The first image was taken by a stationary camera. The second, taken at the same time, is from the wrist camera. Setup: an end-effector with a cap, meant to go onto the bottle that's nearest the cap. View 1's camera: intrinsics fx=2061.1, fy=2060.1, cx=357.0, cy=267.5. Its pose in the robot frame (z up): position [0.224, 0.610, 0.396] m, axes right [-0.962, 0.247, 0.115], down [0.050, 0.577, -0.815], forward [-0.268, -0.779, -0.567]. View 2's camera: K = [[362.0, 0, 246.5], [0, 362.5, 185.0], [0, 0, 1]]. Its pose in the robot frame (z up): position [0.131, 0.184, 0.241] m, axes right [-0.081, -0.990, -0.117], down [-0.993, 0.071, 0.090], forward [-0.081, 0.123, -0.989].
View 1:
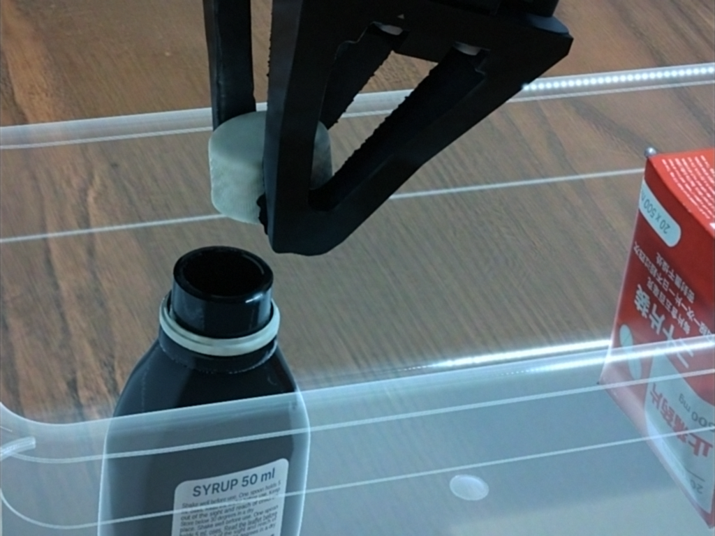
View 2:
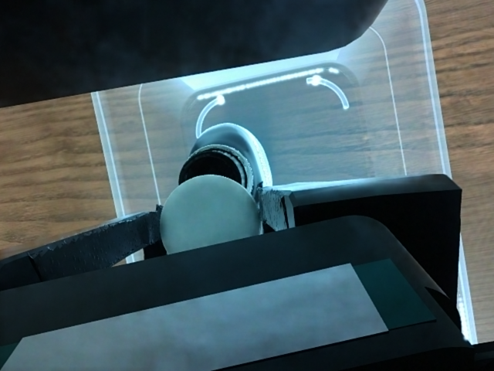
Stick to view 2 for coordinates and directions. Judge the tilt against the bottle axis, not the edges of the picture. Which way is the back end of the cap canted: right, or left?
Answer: It's canted right.

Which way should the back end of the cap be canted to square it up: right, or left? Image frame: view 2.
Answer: It should be canted left.

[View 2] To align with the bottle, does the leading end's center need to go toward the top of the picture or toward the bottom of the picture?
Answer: Up

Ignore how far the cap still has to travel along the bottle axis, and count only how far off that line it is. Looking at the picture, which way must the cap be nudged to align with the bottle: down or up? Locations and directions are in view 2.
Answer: Up

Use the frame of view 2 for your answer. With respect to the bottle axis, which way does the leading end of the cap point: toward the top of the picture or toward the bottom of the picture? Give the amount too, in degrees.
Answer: Down, 9°

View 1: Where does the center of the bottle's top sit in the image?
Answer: (223, 272)

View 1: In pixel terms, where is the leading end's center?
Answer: (273, 194)

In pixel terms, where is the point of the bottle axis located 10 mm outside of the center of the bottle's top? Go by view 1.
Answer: (227, 238)

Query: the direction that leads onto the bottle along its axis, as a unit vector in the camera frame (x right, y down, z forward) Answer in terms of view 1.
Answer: [-0.12, 0.82, 0.57]

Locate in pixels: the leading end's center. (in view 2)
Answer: (215, 222)

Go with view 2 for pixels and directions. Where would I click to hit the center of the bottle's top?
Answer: (209, 183)

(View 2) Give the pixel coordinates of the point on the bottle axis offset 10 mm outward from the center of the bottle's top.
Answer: (203, 185)

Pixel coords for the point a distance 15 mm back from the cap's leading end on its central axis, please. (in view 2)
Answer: (209, 225)

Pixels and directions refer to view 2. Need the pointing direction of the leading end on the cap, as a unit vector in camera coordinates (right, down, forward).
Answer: [0.03, 0.06, 1.00]

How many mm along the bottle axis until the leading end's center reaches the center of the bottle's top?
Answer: 18.7 mm

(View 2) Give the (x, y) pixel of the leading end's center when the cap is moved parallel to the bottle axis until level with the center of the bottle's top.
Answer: (225, 213)

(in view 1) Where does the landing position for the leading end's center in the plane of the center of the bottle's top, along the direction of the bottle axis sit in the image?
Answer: (266, 258)
